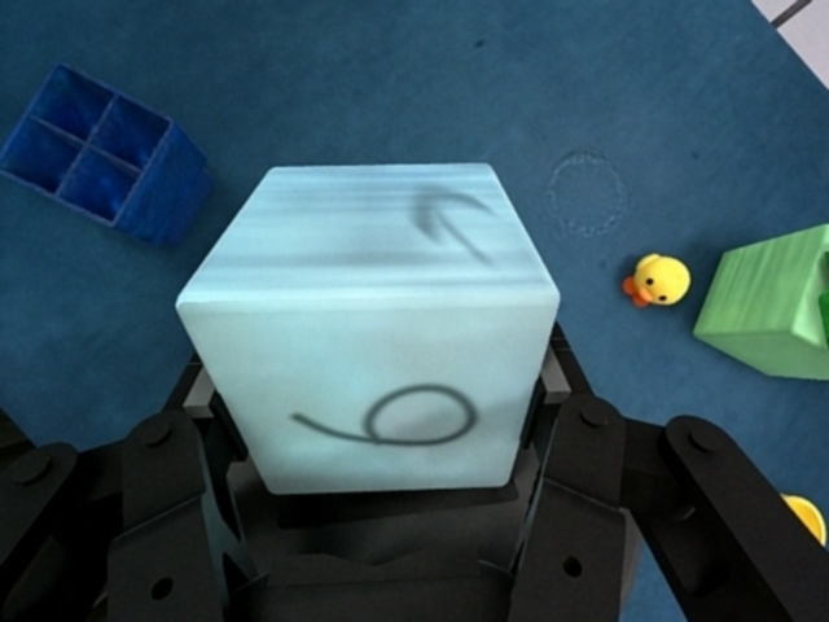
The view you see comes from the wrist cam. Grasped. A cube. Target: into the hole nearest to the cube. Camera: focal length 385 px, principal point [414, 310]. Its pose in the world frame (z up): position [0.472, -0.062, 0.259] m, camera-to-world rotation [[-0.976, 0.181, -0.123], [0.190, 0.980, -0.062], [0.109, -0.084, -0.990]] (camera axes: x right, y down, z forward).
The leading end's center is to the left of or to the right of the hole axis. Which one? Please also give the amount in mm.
0.4 mm left

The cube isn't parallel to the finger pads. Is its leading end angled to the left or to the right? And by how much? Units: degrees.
1 degree left

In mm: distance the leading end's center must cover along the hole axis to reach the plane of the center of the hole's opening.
13.2 mm

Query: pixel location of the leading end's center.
[390, 395]

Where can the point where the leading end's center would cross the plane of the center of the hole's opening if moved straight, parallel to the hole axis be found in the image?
[391, 423]

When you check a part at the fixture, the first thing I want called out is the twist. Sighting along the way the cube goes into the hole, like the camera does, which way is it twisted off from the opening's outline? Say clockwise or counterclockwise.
clockwise

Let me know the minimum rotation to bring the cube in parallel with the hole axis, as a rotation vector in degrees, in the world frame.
[10, -2, -1]

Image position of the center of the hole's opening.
[392, 423]

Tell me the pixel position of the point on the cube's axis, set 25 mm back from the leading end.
[388, 345]

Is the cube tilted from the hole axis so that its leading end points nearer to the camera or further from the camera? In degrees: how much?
10 degrees further

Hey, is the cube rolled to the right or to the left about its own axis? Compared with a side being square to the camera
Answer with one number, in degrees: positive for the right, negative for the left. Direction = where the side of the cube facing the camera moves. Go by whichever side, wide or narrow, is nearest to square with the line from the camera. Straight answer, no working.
-2

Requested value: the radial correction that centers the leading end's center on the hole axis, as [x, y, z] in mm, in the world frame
[-0.4, 0.3, 0.4]

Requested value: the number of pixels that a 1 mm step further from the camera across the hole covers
1.9

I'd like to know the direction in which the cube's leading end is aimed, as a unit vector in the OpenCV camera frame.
[-0.01, 0.78, 0.63]

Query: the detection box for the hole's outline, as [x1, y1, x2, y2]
[274, 359, 522, 531]

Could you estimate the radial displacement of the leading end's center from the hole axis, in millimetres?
0.7
